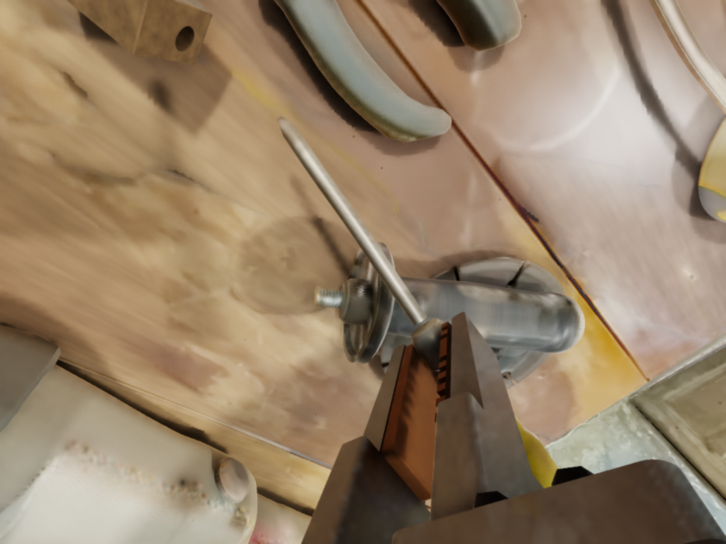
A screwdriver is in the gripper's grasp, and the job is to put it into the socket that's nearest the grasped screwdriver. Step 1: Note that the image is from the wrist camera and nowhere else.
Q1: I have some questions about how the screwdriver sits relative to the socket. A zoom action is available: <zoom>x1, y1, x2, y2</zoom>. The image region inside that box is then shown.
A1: <zoom>140, 0, 460, 320</zoom>
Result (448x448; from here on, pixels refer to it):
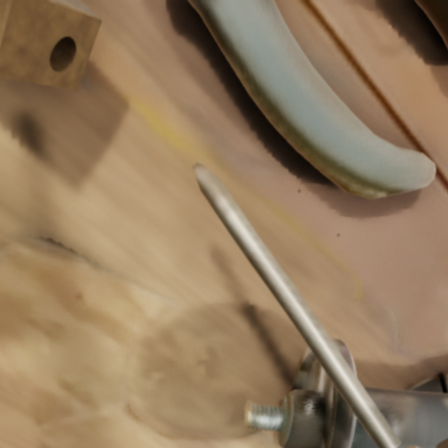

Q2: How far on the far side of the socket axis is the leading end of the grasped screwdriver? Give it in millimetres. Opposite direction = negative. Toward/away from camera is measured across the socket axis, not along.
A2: 2.1

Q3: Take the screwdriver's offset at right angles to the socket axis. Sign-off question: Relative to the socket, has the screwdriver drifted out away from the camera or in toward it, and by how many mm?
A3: Out away from the camera, 2.1 mm

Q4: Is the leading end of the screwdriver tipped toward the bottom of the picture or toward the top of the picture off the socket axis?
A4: Up

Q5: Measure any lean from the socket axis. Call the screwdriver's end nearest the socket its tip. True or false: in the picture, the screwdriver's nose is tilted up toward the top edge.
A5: True

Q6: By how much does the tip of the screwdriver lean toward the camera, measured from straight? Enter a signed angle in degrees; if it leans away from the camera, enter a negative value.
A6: -4°
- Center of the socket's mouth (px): (63, 54)
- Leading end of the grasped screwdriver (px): (195, 164)
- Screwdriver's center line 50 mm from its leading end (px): (333, 367)
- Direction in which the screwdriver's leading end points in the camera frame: [-0.56, -0.83, 0.00]
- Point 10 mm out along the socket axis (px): (102, 87)
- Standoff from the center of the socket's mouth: 32.9 mm
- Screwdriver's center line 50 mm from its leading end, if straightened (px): (384, 320)
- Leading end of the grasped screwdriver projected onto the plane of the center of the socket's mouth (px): (69, 59)
